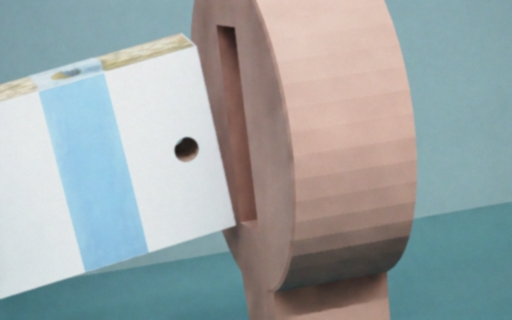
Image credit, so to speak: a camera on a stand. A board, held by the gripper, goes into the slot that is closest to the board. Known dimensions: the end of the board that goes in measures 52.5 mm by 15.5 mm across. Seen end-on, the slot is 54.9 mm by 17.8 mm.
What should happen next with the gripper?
Tilt the board's back end 8° toward the top of the picture and 3° to the near side, pivoting on its leading end. Roll it 10° counterclockwise, as seen from its back end. Shift the board 10.2 mm to the near side. Then guide it straight in.
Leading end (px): (209, 129)
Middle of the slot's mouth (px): (237, 127)
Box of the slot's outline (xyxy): [216, 24, 259, 232]
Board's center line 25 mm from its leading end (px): (122, 155)
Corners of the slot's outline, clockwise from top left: (216, 24), (234, 27), (259, 232), (240, 222)
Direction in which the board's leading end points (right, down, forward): [0.93, -0.28, 0.22]
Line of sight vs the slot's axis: 75°
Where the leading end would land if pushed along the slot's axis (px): (227, 126)
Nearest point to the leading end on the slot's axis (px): (218, 130)
